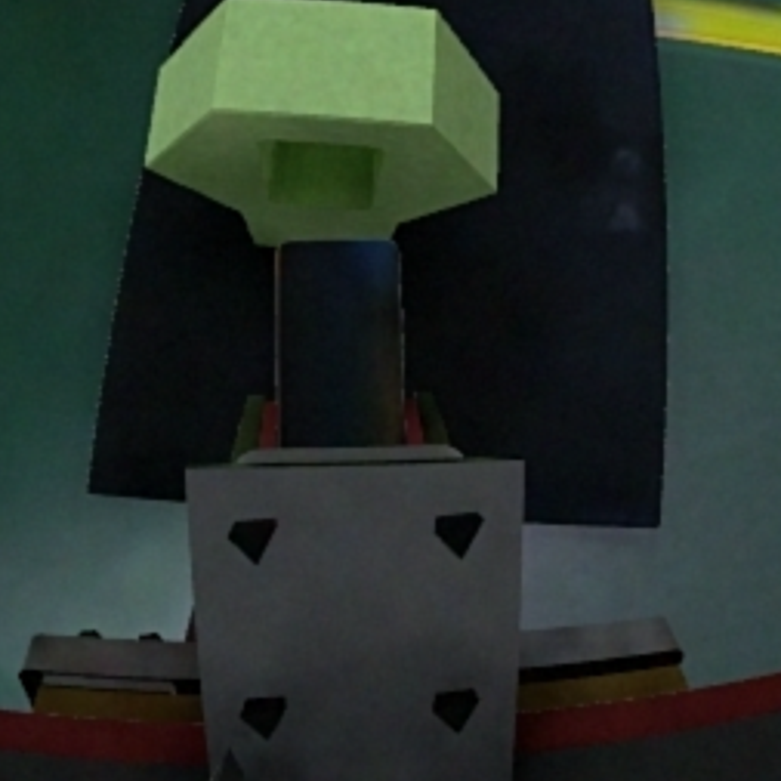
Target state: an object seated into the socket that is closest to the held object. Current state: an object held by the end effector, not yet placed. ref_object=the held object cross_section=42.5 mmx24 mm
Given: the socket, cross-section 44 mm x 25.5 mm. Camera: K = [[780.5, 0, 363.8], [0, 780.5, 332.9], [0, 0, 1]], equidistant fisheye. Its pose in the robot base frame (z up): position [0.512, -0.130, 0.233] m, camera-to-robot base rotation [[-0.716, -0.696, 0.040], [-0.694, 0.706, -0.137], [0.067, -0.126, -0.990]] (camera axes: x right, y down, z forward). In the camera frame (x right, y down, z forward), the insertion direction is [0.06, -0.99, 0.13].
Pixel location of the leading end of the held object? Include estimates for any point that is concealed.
(336, 259)
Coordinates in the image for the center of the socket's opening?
(320, 178)
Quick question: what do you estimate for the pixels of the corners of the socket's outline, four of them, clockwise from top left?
(255, 138), (386, 147), (370, 210), (268, 203)
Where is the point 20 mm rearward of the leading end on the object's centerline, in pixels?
(338, 351)
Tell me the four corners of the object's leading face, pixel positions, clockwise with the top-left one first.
(277, 236), (398, 235), (382, 277), (287, 279)
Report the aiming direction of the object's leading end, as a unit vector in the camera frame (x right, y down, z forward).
[-0.02, -0.99, 0.12]
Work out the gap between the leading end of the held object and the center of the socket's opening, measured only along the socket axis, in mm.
18.1 mm
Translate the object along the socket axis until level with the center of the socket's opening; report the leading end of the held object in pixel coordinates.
(342, 180)
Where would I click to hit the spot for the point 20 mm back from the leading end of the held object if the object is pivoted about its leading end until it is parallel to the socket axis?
(329, 351)
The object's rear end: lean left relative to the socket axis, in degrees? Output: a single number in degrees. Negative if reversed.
-5
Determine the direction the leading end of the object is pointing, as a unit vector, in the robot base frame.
[0.71, -0.70, 0.00]
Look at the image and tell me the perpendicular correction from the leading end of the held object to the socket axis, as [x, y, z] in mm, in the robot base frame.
[3.7, 3.2, 0.2]
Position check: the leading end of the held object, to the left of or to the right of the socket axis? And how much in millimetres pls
Right, 4.9 mm
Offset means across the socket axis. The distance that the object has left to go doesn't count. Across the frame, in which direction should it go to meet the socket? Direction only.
left
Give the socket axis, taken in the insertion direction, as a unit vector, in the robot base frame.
[0.65, -0.76, 0.00]
